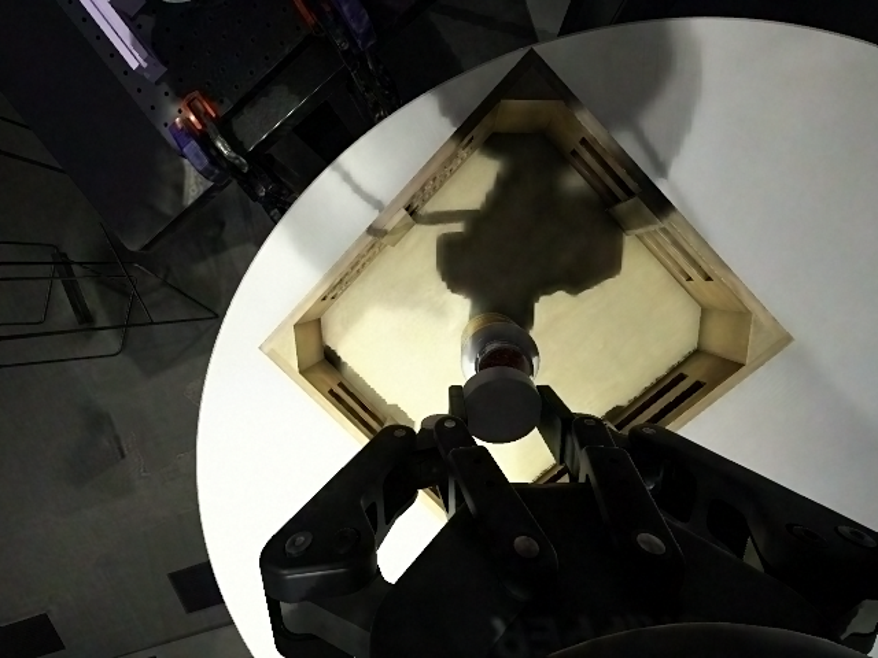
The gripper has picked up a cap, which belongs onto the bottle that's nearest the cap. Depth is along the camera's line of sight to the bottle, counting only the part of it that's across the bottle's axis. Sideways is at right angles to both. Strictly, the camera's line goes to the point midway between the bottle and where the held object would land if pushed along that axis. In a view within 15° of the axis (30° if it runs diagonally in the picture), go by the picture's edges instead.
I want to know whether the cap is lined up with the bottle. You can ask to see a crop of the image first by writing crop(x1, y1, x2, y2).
crop(420, 310, 580, 470)
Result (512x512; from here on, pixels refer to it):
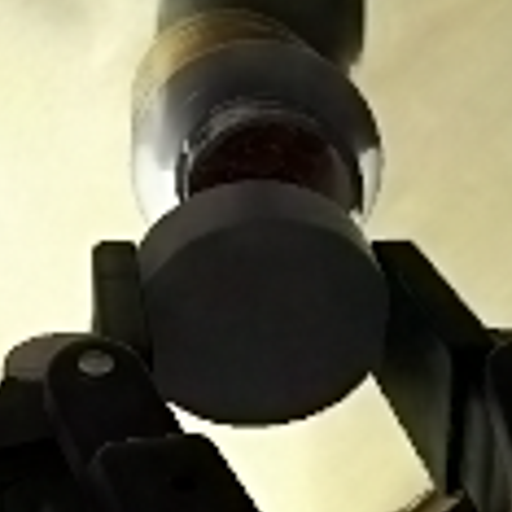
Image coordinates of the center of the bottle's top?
(272, 200)
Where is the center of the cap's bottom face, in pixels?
(249, 286)
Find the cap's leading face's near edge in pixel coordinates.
(207, 188)
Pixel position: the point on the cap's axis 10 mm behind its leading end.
(260, 326)
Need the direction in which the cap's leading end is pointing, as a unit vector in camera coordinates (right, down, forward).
[0.00, -0.41, 0.91]
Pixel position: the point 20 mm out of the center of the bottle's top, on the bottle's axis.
(288, 232)
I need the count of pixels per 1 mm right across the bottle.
5.0
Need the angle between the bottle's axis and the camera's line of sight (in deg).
19
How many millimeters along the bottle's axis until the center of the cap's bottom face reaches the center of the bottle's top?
Hard to tell at this size: probably 22 to 43 mm. A closer look would settle it.
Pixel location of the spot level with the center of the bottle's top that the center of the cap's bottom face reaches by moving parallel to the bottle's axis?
(227, 214)
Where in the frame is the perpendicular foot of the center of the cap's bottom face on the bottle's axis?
(305, 269)
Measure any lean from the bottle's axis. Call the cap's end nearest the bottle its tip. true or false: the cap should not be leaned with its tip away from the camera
false
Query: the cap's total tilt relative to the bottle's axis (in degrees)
16
